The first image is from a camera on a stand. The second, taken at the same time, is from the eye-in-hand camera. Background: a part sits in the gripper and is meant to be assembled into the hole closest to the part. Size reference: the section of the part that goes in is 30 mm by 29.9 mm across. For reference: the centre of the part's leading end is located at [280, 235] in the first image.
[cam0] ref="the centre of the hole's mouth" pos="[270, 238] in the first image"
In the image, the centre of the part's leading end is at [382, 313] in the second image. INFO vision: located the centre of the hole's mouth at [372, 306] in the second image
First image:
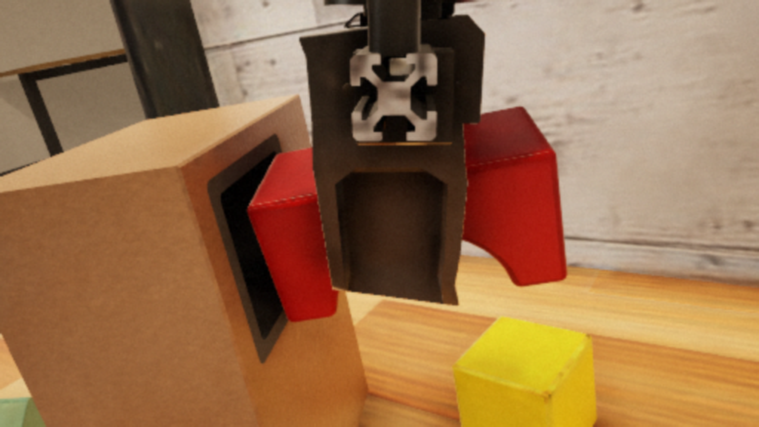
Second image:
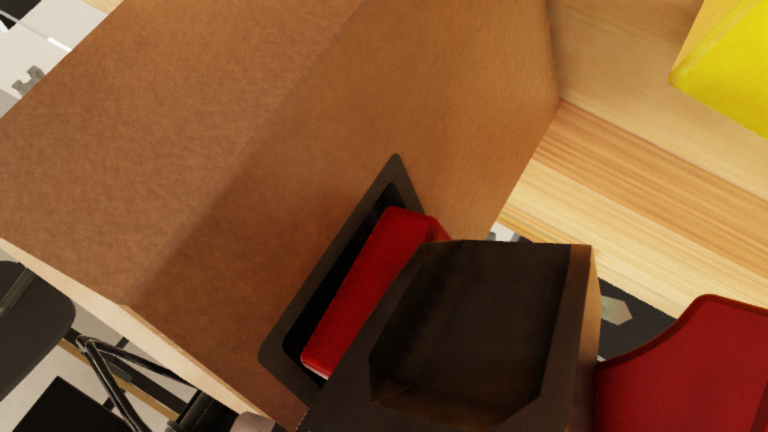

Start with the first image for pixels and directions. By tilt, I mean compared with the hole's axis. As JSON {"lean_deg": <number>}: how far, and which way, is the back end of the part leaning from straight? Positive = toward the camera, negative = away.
{"lean_deg": -4}
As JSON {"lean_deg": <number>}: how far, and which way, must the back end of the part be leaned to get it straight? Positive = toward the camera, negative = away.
{"lean_deg": 4}
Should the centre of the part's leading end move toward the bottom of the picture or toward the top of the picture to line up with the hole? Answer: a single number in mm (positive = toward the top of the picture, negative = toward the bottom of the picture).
-0.5
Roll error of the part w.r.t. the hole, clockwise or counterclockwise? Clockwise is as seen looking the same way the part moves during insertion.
Counterclockwise
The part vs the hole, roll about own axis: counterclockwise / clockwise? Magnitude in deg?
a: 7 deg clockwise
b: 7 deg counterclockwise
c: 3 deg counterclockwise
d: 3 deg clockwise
b
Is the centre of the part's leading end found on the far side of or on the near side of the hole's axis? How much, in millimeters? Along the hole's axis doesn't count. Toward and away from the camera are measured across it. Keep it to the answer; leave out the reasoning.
0.1 mm to the far side
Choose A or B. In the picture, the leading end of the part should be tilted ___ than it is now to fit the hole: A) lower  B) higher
B
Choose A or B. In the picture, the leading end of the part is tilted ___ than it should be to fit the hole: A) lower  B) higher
A
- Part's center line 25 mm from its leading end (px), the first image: [385, 215]
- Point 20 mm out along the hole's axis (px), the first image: [352, 229]
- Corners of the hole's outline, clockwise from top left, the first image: [218, 195], [275, 149], [306, 270], [263, 343]
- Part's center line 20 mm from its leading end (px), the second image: [476, 353]
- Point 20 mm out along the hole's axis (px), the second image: [468, 347]
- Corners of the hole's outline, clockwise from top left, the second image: [391, 177], [439, 278], [355, 422], [278, 346]
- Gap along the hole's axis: 2.7 mm
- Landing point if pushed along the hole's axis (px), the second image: [370, 308]
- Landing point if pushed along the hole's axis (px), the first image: [269, 236]
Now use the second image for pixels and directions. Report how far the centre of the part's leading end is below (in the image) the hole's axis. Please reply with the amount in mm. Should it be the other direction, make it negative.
0.4
